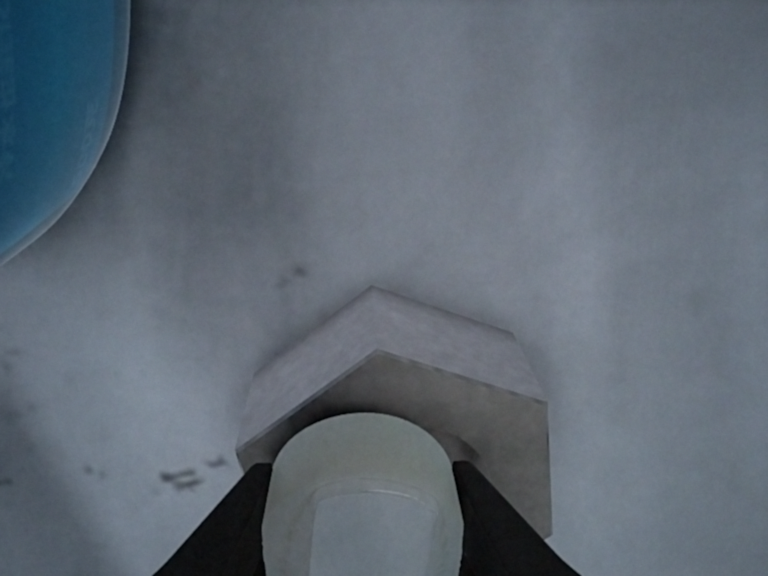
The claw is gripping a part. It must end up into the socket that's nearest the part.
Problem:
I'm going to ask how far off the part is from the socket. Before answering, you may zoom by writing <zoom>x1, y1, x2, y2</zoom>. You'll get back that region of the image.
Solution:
<zoom>110, 166, 520, 576</zoom>
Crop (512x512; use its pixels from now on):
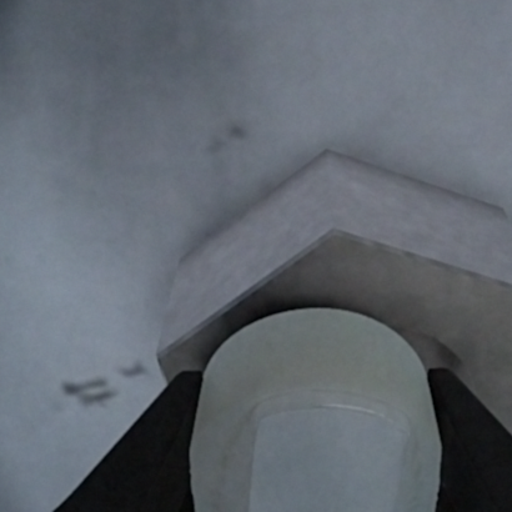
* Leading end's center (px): [314, 398]
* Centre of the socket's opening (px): [365, 413]
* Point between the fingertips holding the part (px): [315, 404]
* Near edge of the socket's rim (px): [360, 323]
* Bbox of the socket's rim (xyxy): [253, 323, 476, 493]
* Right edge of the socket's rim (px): [476, 404]
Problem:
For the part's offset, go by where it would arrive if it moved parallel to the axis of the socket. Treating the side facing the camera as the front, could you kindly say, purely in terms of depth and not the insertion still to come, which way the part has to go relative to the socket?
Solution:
Toward the back
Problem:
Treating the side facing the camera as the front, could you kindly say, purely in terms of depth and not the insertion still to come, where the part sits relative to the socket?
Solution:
In front of it
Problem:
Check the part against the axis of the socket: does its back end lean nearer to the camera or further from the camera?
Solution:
Further
